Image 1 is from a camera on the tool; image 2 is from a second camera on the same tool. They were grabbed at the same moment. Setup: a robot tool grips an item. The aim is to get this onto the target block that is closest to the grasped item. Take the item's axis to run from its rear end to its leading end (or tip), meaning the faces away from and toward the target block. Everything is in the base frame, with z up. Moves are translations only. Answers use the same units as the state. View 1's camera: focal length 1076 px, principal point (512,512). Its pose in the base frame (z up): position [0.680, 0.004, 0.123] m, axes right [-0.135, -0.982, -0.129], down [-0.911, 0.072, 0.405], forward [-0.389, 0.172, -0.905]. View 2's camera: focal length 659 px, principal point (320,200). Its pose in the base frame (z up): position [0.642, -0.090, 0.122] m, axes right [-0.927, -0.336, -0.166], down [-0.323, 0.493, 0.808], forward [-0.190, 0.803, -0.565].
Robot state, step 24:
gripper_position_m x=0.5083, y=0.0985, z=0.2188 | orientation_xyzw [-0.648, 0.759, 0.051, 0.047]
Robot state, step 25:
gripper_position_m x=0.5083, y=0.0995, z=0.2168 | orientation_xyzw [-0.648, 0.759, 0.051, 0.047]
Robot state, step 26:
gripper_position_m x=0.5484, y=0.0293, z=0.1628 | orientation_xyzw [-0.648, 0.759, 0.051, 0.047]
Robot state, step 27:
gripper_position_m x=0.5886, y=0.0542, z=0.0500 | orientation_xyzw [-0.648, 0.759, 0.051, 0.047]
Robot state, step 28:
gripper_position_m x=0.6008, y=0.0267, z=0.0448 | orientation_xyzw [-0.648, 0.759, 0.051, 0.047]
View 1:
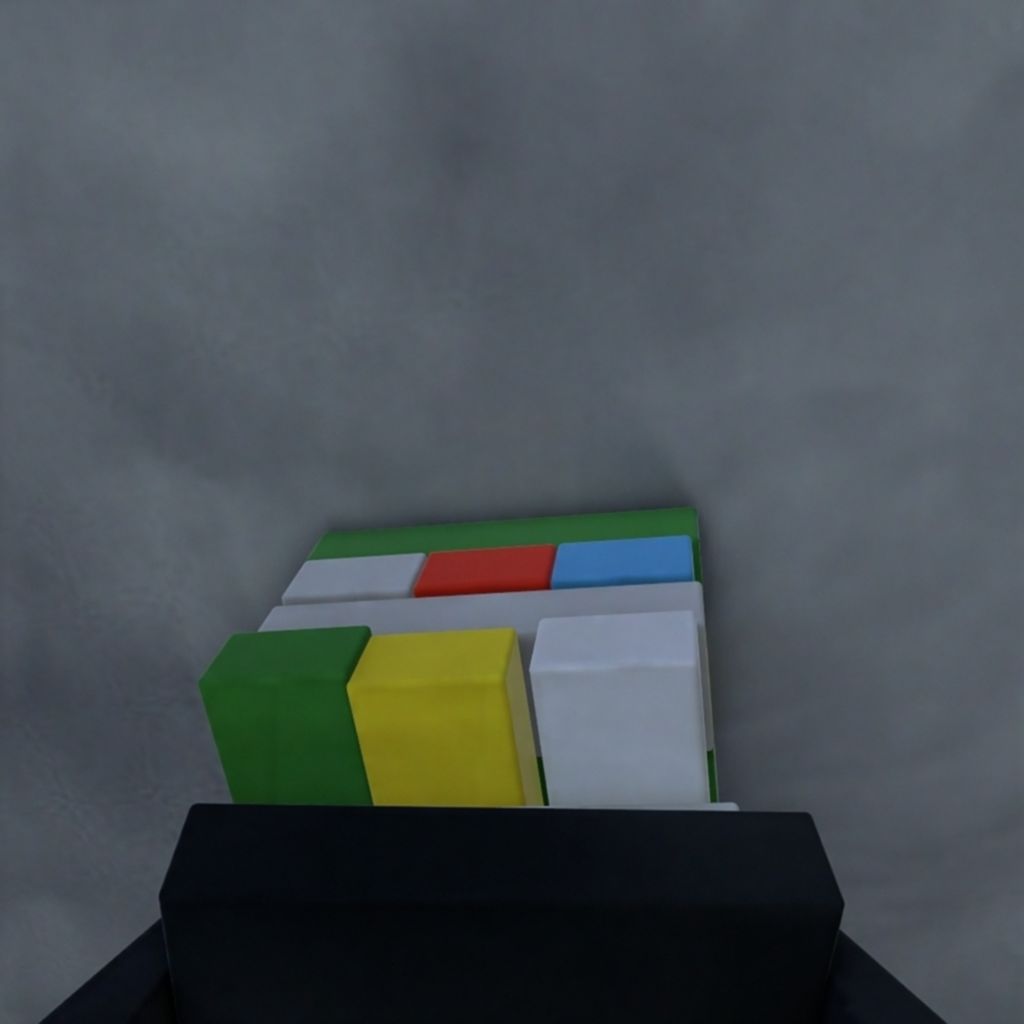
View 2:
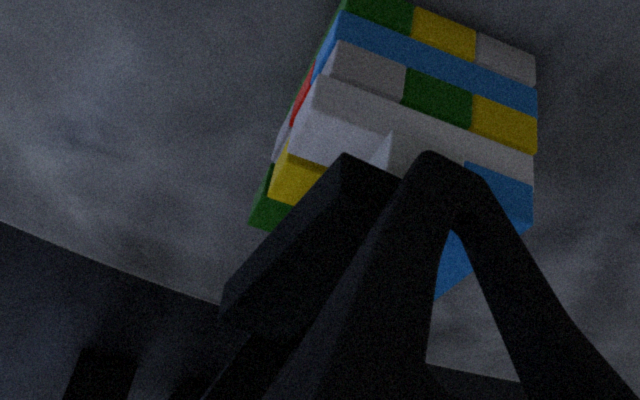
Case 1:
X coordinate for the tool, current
0.6008
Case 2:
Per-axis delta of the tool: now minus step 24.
x=0.0925, y=-0.0718, z=-0.1740
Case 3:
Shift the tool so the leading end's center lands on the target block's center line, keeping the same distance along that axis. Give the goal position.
x=0.6019, y=0.0358, z=0.0448
